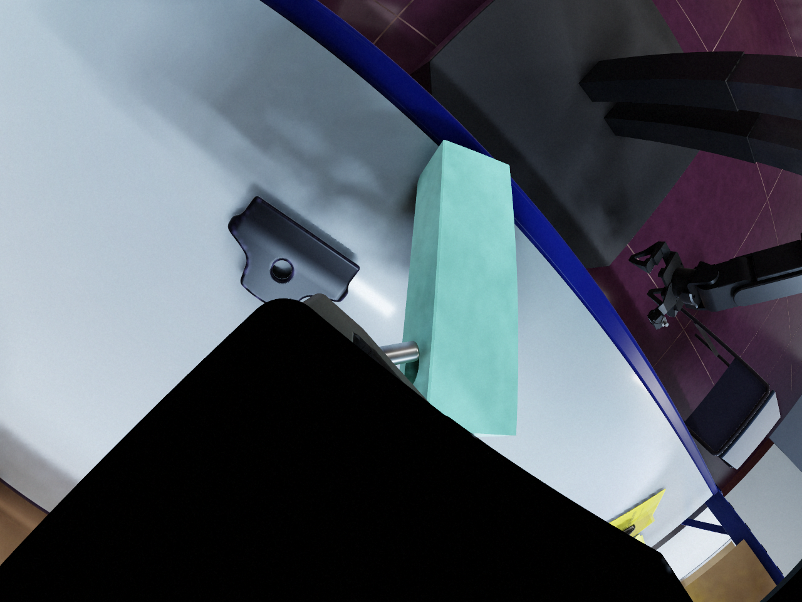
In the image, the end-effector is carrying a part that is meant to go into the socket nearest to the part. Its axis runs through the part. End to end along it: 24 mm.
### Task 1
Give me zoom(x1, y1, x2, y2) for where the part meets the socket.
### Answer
zoom(360, 270, 490, 400)
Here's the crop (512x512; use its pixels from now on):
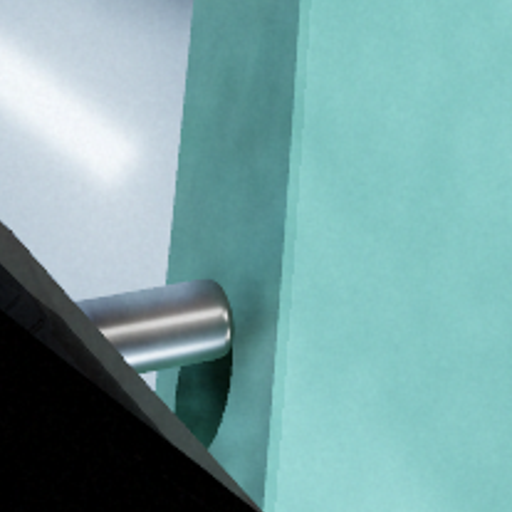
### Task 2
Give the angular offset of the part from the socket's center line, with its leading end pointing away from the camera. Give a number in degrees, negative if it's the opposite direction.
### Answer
2
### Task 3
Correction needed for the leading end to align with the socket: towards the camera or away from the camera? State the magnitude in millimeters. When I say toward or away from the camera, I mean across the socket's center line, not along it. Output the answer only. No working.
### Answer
away, 4.9 mm
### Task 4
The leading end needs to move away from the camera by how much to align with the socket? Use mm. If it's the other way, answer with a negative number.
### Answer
4.9
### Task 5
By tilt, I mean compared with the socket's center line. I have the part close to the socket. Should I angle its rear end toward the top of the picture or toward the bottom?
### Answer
Top
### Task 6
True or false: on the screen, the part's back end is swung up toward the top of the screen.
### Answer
False
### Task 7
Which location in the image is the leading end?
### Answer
[222, 316]
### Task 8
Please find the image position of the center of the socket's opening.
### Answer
[201, 384]
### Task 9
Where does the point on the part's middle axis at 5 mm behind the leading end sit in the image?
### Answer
[144, 331]
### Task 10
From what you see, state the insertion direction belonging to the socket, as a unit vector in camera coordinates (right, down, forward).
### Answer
[0.94, 0.21, 0.28]
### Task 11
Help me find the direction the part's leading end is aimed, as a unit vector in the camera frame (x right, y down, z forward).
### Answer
[0.93, -0.13, 0.34]
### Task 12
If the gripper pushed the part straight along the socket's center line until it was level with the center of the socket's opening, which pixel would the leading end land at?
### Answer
[241, 319]
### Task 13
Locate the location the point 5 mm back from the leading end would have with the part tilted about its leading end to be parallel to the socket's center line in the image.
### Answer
[143, 301]
